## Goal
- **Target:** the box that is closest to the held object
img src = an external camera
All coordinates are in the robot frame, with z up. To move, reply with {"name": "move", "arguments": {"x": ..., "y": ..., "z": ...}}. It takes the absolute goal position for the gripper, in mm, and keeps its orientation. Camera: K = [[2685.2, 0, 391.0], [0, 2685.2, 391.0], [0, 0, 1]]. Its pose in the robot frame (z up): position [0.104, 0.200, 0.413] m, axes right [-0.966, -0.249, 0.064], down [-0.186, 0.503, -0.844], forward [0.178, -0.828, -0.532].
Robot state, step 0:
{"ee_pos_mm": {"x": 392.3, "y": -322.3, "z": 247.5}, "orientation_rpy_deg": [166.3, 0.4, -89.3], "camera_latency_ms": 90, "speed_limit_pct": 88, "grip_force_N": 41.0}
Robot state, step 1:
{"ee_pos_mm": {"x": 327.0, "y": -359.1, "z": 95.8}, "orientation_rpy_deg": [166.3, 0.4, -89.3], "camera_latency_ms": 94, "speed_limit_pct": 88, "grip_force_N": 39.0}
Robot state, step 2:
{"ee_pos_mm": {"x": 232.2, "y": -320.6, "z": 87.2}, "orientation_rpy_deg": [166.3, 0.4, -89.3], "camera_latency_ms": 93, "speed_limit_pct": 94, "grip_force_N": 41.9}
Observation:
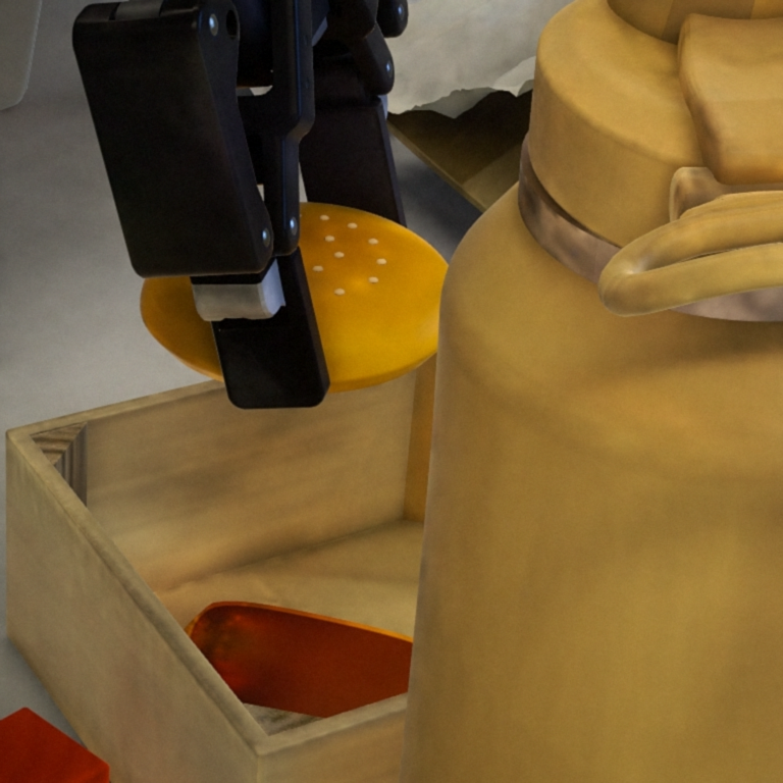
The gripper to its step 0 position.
{"name": "move", "arguments": {"x": 392.3, "y": -322.3, "z": 247.5}}
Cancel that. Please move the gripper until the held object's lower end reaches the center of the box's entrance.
{"name": "move", "arguments": {"x": 205.3, "y": -299.5, "z": 54.7}}
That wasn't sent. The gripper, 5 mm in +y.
{"name": "move", "arguments": {"x": 232.2, "y": -315.6, "z": 87.2}}
